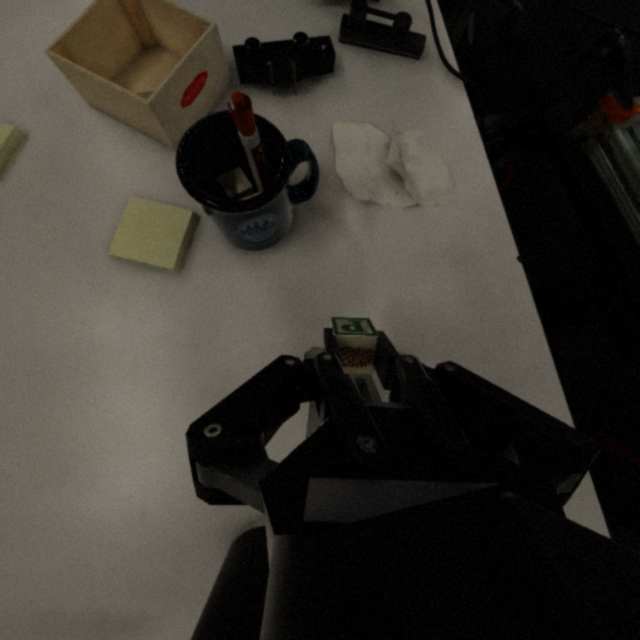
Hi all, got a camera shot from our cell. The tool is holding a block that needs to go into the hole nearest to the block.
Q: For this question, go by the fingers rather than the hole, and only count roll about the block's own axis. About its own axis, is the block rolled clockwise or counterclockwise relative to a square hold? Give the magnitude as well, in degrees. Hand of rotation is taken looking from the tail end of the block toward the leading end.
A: 0°
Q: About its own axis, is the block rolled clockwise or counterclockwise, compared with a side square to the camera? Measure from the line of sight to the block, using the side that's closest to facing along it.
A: Counterclockwise
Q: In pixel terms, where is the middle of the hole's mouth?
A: (346, 388)
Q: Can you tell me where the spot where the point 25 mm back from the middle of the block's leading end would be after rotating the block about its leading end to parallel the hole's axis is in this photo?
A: (353, 330)
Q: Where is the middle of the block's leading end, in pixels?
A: (349, 362)
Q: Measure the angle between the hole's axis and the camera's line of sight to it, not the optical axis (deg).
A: 58°
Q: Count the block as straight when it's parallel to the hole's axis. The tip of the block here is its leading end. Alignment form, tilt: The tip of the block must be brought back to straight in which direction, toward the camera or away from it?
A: The tip must be brought back 6° toward the camera.
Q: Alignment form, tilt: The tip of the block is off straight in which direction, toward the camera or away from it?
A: The tip is off straight by 6° away from the camera.
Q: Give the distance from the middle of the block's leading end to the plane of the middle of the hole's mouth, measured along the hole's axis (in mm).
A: 20.9 mm
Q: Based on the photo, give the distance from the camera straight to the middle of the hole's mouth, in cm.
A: 19.7 cm
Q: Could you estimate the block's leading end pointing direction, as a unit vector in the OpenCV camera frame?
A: [-0.05, 0.92, 0.39]
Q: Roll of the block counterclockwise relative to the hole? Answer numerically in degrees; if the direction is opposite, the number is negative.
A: +1
